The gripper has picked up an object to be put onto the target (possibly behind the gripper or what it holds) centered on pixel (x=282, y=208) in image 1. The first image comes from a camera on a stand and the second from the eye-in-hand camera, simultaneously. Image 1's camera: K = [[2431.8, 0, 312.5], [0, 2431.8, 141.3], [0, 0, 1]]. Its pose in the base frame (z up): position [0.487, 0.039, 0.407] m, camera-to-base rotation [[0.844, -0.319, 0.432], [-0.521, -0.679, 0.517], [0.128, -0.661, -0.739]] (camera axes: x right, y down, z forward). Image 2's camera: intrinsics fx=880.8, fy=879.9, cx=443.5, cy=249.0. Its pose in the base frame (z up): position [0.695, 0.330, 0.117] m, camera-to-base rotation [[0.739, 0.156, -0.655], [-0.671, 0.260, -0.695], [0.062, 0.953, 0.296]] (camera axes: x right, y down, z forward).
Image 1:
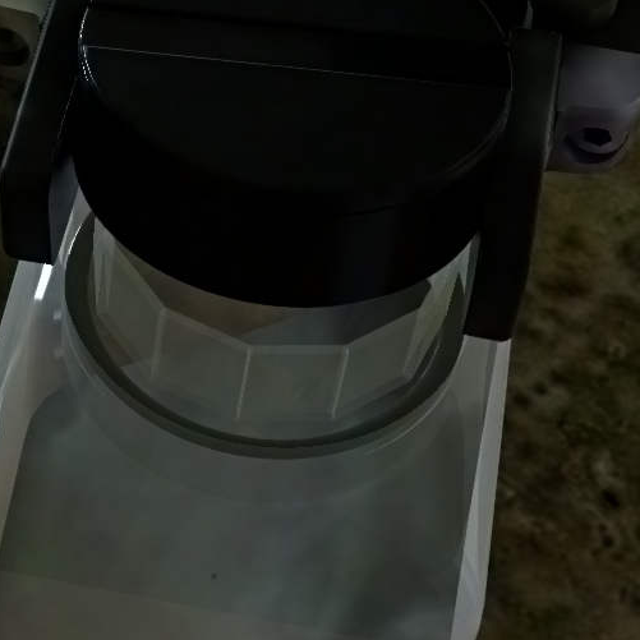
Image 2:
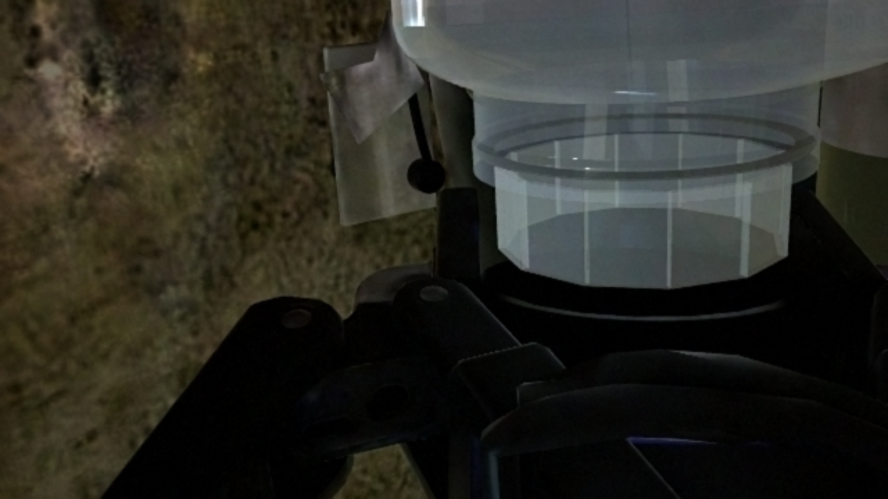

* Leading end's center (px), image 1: (282, 158)
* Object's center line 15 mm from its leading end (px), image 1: (295, 71)
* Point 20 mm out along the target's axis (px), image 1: (301, 106)
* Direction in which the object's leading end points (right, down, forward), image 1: [-0.11, 0.74, 0.66]
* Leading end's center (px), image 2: (635, 277)
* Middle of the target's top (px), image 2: (639, 241)
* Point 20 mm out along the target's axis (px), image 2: (638, 346)
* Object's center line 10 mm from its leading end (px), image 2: (634, 333)
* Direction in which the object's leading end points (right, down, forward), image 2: [-0.02, -0.98, -0.19]
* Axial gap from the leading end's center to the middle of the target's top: 0.005 m
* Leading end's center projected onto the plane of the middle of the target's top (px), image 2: (635, 248)
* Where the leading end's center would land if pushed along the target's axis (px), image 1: (278, 185)
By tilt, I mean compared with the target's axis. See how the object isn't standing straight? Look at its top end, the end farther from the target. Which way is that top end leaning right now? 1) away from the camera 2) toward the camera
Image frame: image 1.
1
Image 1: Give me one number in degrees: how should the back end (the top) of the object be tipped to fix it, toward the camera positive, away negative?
+6°
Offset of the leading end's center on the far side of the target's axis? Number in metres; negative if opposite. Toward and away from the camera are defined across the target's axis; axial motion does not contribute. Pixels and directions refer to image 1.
0.004
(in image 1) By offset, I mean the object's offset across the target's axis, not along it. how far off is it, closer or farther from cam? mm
farther, 4 mm
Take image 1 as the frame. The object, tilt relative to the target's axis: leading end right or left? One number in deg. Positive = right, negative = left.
2
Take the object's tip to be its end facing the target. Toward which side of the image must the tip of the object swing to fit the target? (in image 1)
Left
